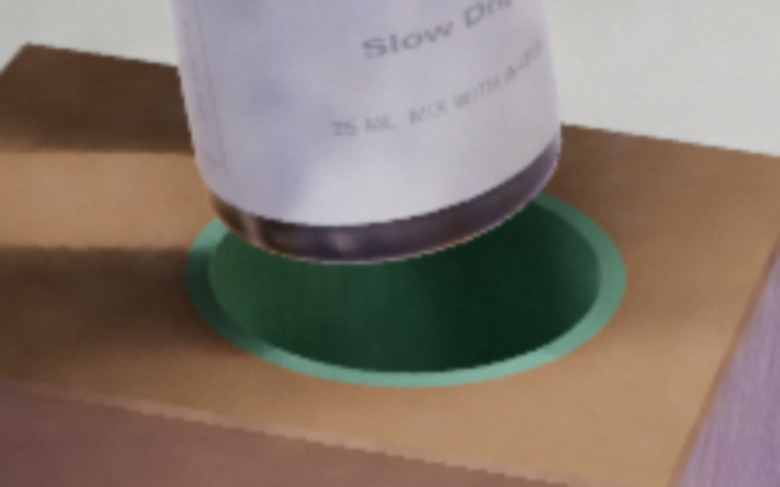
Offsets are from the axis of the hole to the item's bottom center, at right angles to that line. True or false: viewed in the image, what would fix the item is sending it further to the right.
True
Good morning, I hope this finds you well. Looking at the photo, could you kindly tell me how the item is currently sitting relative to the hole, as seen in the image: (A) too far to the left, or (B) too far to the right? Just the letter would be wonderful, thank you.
A
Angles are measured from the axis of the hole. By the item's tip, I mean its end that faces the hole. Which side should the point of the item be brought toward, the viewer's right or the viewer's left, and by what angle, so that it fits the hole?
The viewer's left, 9°
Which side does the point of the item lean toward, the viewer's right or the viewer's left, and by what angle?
The viewer's right, 9°
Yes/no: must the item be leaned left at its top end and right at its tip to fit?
no
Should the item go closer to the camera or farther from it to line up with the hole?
Farther
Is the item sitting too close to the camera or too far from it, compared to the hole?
Too close
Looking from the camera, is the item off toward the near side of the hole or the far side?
Near side
